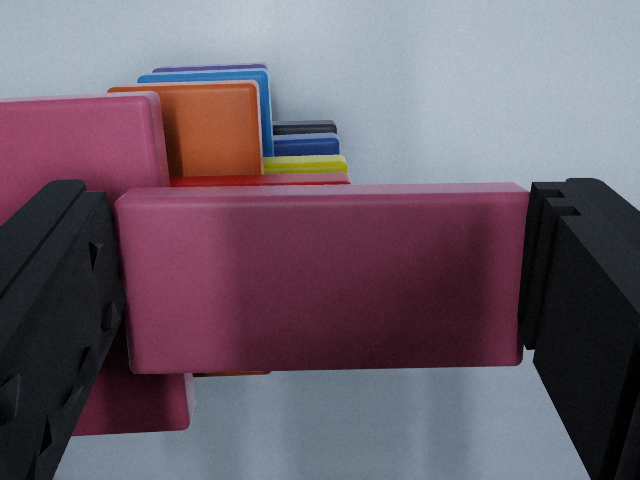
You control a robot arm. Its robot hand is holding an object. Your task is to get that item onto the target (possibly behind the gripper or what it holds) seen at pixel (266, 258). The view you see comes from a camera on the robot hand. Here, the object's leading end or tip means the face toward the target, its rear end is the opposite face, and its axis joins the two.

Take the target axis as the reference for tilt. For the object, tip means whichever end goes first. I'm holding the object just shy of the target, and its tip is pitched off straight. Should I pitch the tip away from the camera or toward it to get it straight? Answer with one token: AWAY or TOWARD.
TOWARD
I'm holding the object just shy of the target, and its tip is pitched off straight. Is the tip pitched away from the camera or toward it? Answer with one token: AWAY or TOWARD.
AWAY
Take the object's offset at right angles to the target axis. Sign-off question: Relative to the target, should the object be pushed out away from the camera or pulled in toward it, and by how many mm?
Out away from the camera, 3 mm
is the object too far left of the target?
no
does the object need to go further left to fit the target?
yes
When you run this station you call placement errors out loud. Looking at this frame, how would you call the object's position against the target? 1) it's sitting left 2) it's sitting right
2
